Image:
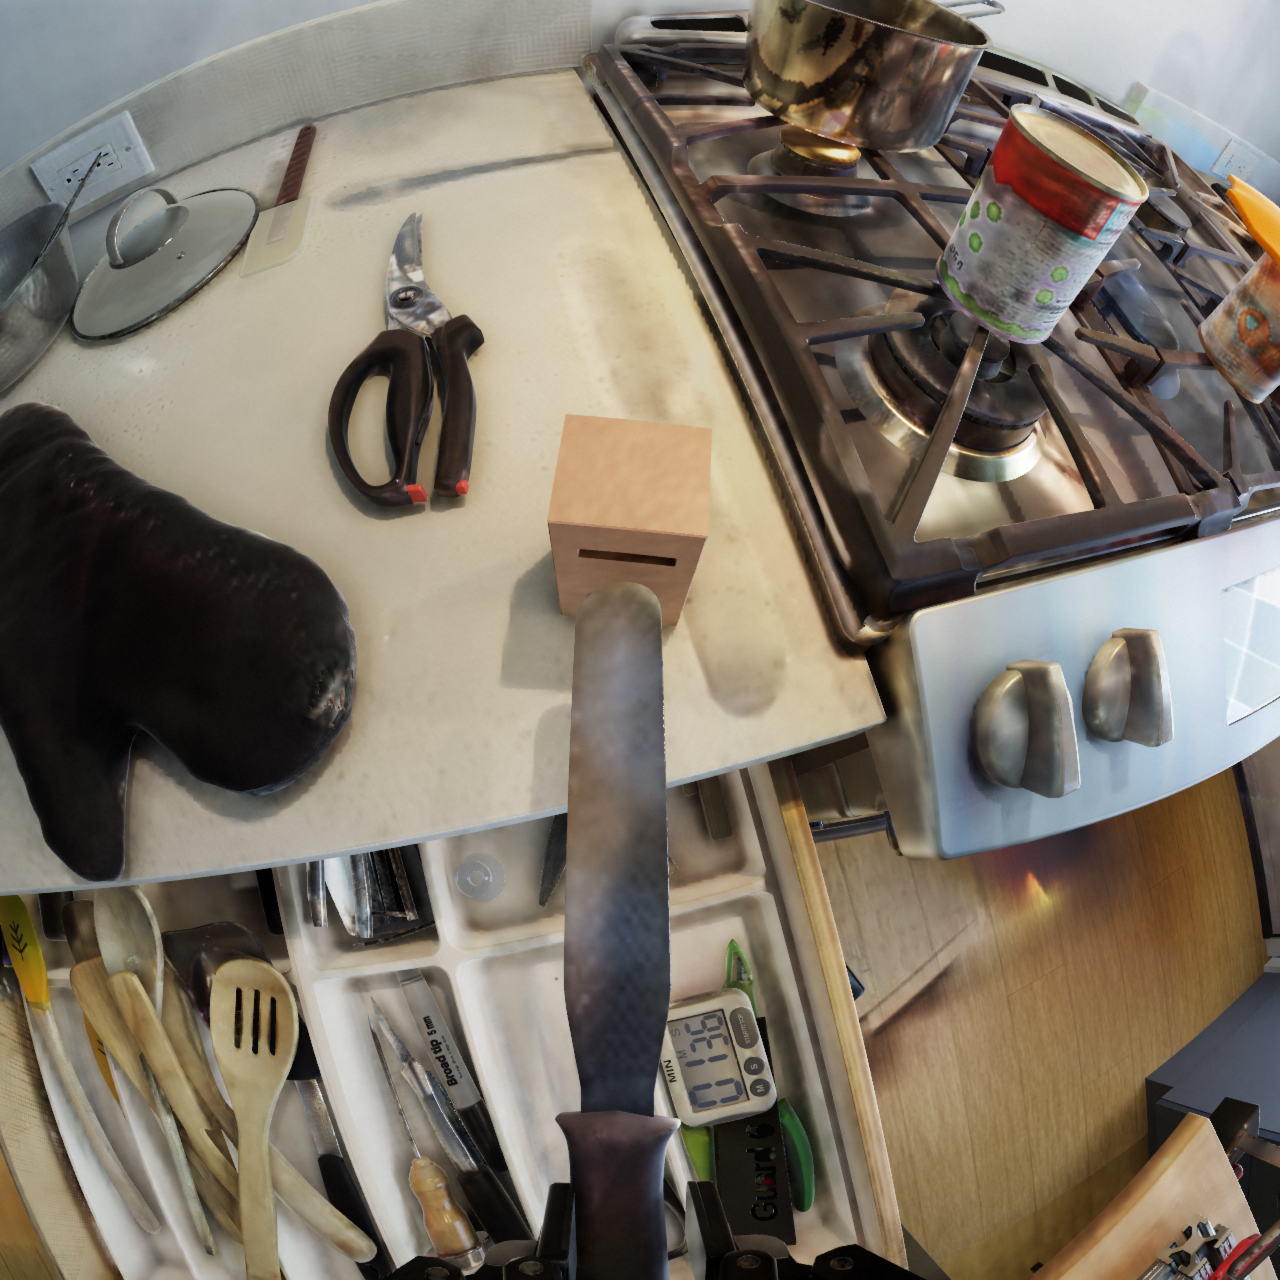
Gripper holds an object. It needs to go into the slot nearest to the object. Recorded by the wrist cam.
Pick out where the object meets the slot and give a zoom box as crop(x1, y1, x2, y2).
crop(500, 360, 950, 810)
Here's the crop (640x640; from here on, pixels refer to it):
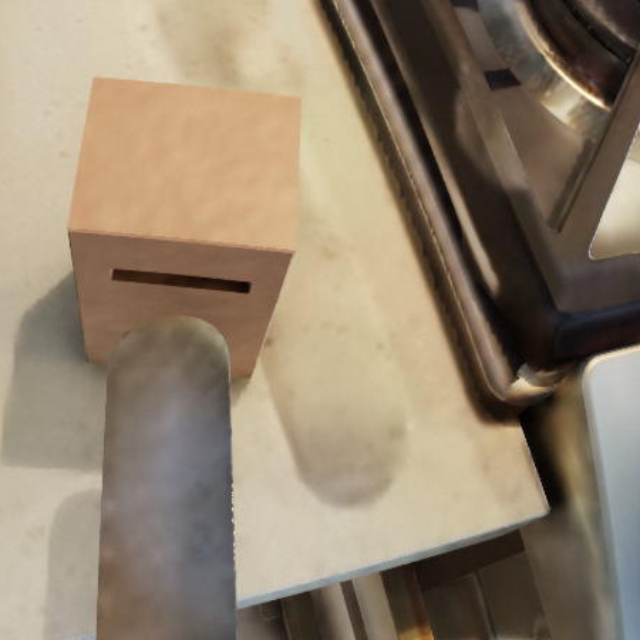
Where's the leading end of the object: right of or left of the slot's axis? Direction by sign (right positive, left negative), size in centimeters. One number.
-0.21
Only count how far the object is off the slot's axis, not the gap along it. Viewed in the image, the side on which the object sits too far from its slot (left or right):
Left
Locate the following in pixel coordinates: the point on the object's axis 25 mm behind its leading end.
(167, 422)
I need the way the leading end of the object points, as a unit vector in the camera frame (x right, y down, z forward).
[-0.02, -0.90, 0.43]
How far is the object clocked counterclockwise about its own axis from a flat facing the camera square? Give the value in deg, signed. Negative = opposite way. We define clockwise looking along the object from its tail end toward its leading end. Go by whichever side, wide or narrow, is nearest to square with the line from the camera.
13
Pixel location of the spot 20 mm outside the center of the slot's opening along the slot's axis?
(172, 363)
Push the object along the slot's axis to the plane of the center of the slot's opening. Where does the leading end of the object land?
(171, 275)
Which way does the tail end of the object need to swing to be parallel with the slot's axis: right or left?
left
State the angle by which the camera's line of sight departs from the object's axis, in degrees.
59
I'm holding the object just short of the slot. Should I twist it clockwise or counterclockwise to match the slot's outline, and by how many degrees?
Clockwise, 15 degrees.
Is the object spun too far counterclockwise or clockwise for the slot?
Counterclockwise
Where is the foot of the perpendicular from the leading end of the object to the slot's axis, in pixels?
(176, 323)
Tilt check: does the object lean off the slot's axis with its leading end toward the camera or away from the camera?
away
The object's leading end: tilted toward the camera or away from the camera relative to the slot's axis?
away
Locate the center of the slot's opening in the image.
(180, 280)
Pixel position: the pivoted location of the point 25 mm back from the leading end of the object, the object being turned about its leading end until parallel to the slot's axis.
(156, 427)
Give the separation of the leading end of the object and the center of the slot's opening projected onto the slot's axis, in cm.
1.05
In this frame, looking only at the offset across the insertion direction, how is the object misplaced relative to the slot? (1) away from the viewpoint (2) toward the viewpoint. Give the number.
2
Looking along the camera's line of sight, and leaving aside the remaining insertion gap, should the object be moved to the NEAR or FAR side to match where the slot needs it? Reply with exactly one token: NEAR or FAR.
FAR
